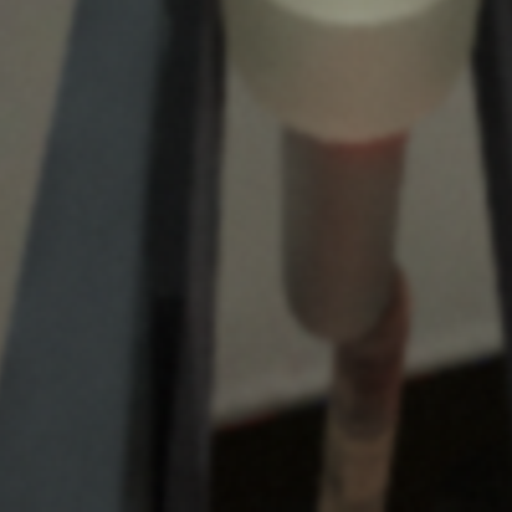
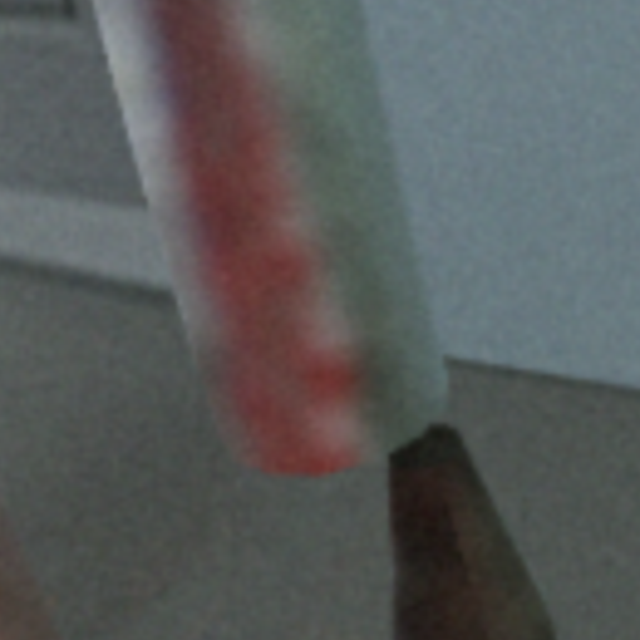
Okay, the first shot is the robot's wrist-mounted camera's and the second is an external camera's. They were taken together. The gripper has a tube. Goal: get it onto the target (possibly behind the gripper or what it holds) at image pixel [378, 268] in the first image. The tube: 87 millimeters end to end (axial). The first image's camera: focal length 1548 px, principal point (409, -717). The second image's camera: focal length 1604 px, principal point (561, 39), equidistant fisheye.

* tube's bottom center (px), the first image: (337, 278)
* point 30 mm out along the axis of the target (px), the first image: (390, 166)
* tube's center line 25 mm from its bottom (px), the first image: (341, 192)
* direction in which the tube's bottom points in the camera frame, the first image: [-0.05, 0.76, 0.65]
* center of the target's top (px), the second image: (422, 446)
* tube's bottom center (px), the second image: (333, 407)
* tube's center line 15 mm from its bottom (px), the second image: (263, 142)
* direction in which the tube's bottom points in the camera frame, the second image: [0.16, 0.93, 0.33]
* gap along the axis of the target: 1.7 mm
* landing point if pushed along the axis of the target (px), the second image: (341, 434)
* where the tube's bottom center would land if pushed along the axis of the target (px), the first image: (337, 283)

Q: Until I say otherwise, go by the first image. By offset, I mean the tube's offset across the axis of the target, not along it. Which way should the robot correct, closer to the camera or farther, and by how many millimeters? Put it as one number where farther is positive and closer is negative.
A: +1.9 mm

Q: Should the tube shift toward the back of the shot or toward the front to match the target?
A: Toward the back

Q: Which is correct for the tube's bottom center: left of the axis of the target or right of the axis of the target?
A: left

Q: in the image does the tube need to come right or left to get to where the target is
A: right

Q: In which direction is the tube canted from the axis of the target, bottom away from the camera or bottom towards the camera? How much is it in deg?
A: 0°

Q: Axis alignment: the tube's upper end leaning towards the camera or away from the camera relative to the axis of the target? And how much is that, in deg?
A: 0°
